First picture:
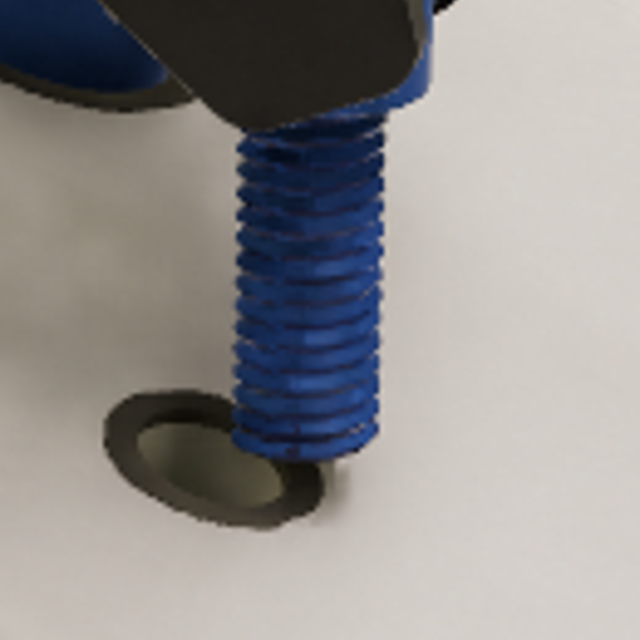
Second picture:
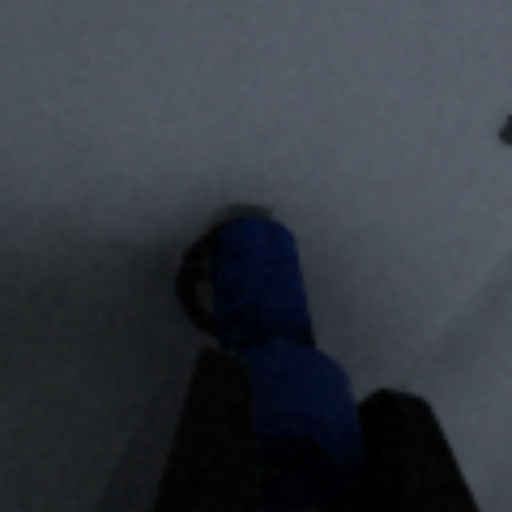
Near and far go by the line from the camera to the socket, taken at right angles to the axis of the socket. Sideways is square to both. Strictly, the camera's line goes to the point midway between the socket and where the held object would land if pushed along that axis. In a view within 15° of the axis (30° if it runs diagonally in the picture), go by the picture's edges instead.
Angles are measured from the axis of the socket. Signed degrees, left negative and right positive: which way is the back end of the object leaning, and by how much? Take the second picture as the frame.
-21°

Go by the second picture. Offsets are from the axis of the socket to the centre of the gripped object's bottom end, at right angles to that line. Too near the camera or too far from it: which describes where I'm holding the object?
Too near the camera.

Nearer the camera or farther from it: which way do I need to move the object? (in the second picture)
Farther from it.

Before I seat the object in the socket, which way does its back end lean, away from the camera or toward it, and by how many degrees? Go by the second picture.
Away from the camera, by 4 degrees.

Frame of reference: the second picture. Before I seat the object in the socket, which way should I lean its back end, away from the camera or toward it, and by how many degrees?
Toward the camera, by 4 degrees.

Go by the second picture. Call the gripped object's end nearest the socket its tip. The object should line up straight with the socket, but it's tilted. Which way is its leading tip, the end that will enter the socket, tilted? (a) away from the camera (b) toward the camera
b

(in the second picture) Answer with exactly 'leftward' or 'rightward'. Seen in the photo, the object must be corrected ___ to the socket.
leftward

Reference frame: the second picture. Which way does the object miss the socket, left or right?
right
